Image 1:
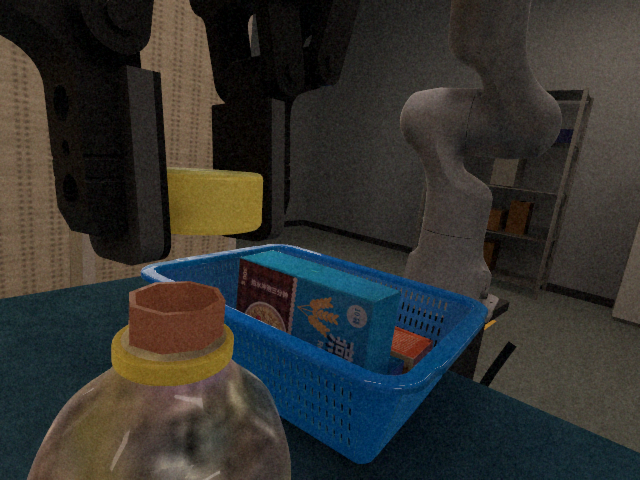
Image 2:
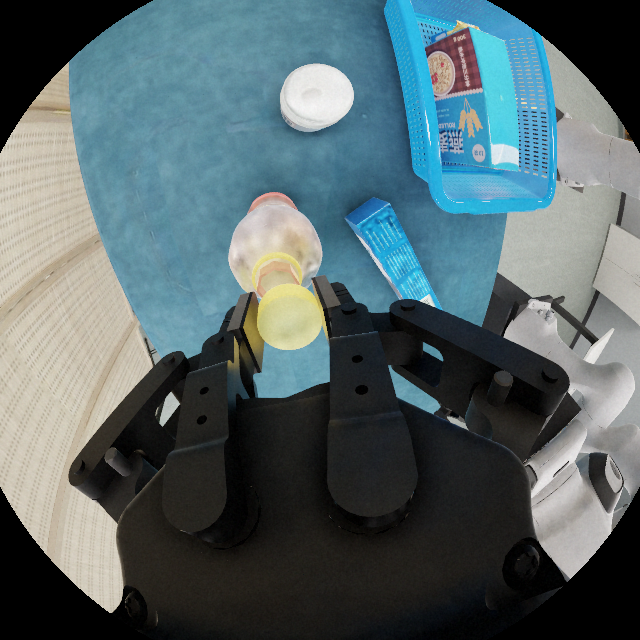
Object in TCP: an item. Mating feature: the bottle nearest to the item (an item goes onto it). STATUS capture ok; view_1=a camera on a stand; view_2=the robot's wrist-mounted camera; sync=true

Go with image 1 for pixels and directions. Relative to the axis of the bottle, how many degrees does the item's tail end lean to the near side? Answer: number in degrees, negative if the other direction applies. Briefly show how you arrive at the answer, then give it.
If it were straight, the item would be seen about 78° from end-on
It's seen about 81° from end-on
Its tail end leans 81 - 78 = 3° to the far side, so its leading end points to the near side
So: -3
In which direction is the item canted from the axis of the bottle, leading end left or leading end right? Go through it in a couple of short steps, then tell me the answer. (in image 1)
Leading end at [201, 225]
10 mm back along its center line: [202, 185]
If it were straight, that would be at [204, 185]
The difference has a component of 1.8 px left
At about 4.3 px/mm, that's 1.8 / 4.3 = 0.4 mm
Its tail end leans asin(0.4 / 10) = 2° that way, so its leading end points right
So: right
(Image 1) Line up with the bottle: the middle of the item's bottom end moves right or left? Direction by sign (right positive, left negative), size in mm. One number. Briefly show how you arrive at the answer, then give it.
Leading end at [201, 225], bottle at [177, 296]
Gap along the axis ≈ 19.1 mm
Pushed straight on, it lands at [197, 297]
Its miss has a component of 20.2 px right
Scale that way ≈ 4.09 px/mm
Offset = 20.2 / 4.09 = 4.9 mm
So: -4.9
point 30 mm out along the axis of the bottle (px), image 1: [182, 179]
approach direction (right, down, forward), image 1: [-0.12, 0.97, 0.21]
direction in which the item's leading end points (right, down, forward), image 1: [-0.07, 0.98, 0.18]
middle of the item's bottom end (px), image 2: [288, 310]
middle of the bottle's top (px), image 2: [277, 287]
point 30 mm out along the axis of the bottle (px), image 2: [280, 318]
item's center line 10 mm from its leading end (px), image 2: [289, 321]
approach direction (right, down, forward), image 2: [-0.19, -0.57, 0.80]
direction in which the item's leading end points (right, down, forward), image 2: [-0.17, -0.52, 0.84]
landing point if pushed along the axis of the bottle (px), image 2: [285, 291]
